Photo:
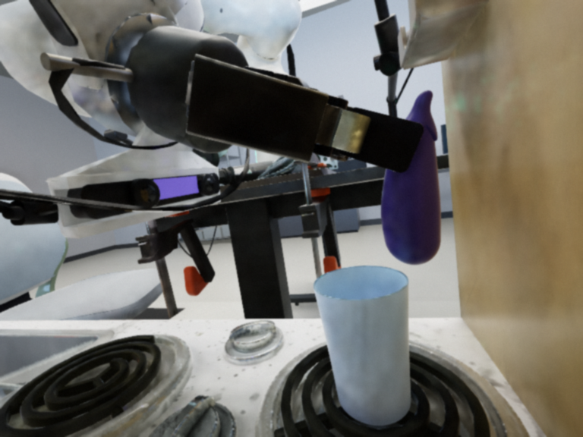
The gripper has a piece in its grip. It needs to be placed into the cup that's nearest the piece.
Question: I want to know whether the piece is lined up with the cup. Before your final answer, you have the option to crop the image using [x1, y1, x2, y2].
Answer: [223, 50, 583, 410]
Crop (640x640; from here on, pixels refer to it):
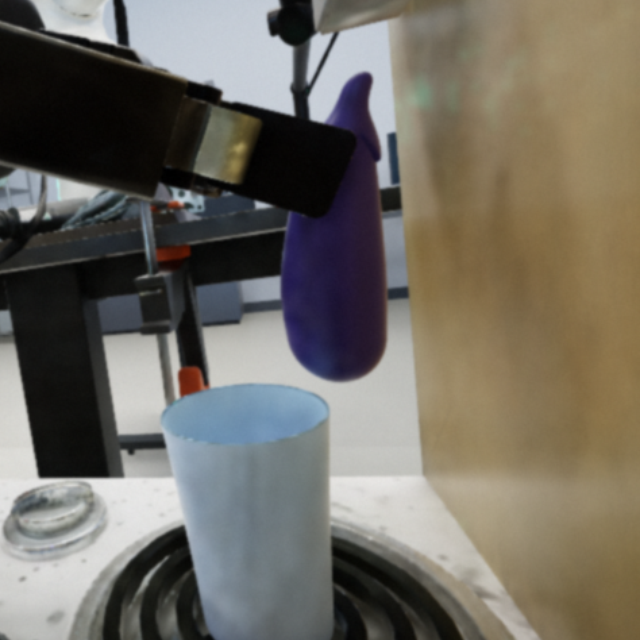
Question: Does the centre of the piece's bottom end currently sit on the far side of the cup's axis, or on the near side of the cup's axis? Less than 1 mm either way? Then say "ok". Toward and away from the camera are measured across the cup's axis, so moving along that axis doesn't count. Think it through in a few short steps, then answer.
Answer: Bottom at [338, 380], cup at [240, 409]
Gap along the axis ≈ 1.1 mm
Pushed straight in, it lands at [338, 383]
Its miss has a component of 22.1 px to the far side
Scale that way ≈ 1.12 px/mm
Offset = 22.1 / 1.12 = 19.7 mm
=> Far side
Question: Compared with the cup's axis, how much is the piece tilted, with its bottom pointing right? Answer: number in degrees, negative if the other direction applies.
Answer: -5
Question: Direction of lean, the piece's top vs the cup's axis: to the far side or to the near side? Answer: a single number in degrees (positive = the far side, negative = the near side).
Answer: 0
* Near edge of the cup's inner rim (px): [234, 443]
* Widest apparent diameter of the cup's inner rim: 162 px
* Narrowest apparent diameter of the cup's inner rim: 59 px
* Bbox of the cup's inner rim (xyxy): [163, 384, 325, 443]
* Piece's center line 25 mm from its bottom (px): [337, 302]
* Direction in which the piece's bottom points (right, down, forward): [0.07, 0.99, 0.13]
